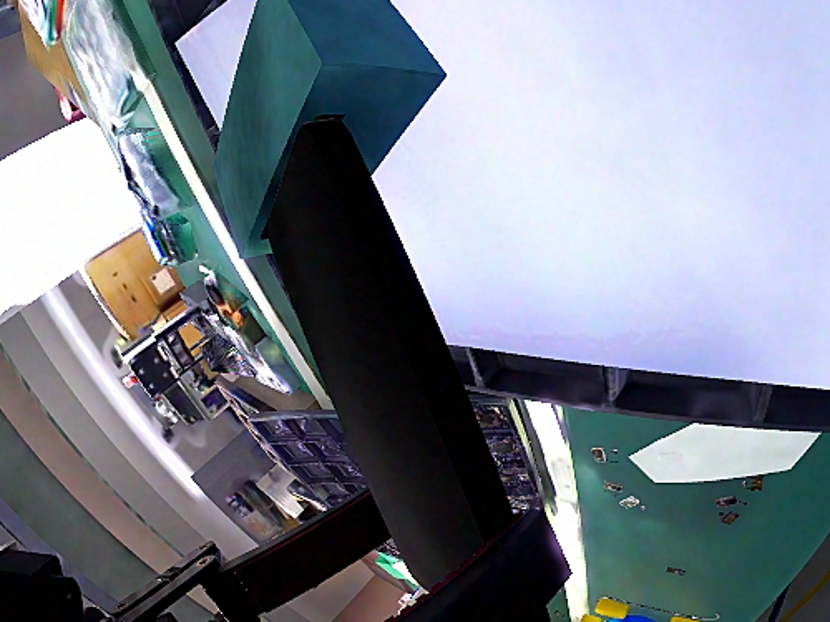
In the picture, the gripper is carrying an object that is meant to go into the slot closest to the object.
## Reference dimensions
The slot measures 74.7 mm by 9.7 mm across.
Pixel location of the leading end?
(290, 179)
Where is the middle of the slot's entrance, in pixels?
(293, 188)
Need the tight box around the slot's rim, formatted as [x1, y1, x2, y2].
[258, 114, 344, 240]
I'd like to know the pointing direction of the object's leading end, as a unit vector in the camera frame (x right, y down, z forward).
[-0.38, -0.91, 0.16]
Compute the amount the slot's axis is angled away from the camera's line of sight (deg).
60
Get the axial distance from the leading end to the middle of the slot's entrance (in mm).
4.2
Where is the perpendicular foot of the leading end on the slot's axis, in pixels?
(297, 197)
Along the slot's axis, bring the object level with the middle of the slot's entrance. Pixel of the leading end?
(286, 169)
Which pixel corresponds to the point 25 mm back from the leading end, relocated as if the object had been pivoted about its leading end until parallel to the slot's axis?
(316, 245)
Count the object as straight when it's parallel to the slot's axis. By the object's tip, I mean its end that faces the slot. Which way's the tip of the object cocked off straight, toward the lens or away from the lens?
Toward
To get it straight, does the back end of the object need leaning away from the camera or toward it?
Toward the camera
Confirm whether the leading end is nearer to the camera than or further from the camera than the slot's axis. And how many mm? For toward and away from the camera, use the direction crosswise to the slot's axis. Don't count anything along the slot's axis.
13.3 mm nearer
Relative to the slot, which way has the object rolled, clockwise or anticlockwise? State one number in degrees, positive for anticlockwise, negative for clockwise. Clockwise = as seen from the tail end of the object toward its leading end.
7
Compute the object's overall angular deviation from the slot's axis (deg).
5
